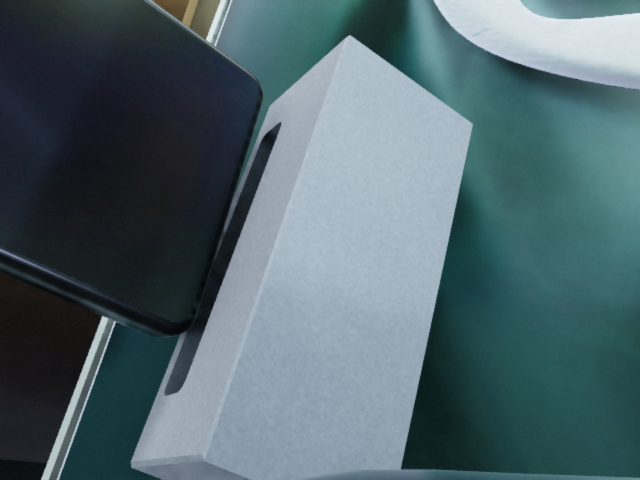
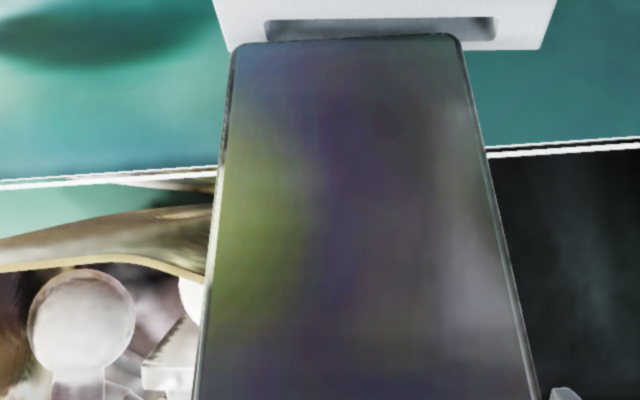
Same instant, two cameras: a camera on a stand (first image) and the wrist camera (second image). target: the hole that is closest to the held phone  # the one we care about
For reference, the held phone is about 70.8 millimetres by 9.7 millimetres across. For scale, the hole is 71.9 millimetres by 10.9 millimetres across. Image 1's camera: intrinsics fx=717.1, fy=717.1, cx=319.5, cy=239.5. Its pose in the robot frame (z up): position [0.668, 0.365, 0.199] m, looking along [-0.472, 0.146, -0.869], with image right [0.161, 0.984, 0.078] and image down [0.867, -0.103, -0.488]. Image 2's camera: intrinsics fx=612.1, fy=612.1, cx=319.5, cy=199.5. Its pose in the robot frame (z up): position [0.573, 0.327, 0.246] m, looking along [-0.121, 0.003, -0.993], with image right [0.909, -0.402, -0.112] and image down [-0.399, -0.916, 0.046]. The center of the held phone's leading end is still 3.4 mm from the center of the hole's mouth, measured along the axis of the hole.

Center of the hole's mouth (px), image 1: (227, 247)
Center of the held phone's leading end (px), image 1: (223, 206)
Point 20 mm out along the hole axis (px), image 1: (150, 205)
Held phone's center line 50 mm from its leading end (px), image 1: (28, 92)
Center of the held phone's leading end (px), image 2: (344, 46)
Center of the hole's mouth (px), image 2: (379, 30)
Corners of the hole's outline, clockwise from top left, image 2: (262, 19), (500, 16), (494, 41), (267, 43)
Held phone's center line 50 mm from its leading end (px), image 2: (351, 170)
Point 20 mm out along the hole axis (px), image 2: (378, 82)
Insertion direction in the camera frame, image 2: [0.05, -0.89, 0.45]
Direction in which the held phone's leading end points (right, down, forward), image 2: [-0.01, -0.80, 0.59]
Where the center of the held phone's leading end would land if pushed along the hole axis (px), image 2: (344, 38)
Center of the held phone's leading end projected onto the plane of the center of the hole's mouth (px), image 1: (235, 213)
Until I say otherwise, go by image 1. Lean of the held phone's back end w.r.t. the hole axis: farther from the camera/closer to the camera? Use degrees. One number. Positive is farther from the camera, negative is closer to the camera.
-10
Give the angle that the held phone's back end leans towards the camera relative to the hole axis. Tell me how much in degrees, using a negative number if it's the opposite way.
10
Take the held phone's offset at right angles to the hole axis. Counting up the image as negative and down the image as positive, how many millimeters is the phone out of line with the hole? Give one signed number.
-8 mm
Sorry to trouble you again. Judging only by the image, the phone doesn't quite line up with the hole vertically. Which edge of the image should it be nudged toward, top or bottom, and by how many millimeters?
Bottom, 8 mm
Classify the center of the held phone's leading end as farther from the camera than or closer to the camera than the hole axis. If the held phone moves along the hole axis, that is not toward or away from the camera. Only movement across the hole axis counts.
Farther
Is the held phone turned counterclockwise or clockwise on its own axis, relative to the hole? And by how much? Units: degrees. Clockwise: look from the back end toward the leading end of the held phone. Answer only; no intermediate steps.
Clockwise, 1°
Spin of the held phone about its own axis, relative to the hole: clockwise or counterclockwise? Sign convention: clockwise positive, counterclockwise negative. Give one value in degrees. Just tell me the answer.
1
